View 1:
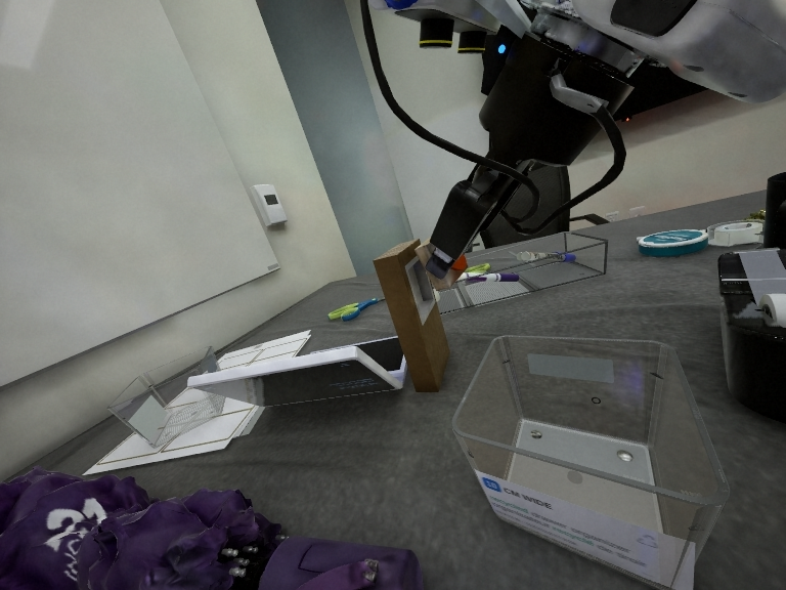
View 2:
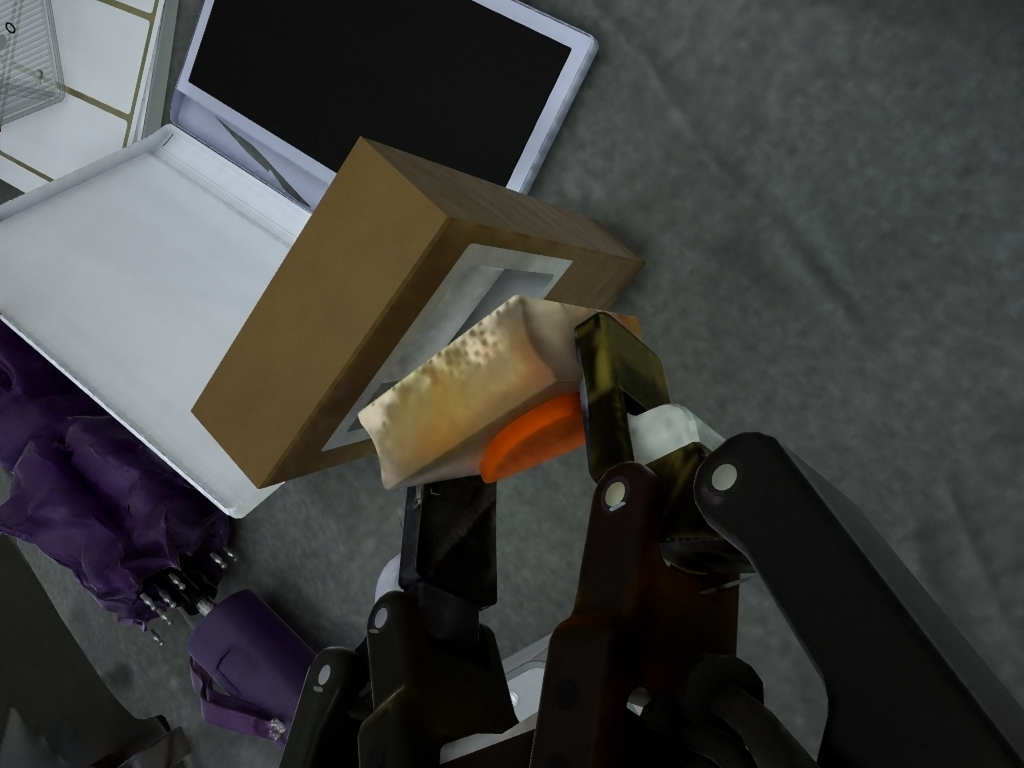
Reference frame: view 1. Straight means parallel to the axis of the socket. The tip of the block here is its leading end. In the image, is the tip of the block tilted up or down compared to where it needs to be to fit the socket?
down
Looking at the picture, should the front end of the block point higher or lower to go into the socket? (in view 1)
higher
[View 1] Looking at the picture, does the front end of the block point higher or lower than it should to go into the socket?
lower
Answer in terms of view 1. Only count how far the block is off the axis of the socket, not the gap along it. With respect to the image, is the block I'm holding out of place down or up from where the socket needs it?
up
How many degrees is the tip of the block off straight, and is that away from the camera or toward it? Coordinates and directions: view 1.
21°, away from the camera
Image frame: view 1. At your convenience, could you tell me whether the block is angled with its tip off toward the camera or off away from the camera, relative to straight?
Away
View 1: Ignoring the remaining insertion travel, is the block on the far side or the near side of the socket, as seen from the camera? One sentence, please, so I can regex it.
It is on the far side.
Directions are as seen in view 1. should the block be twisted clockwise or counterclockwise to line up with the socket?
clockwise
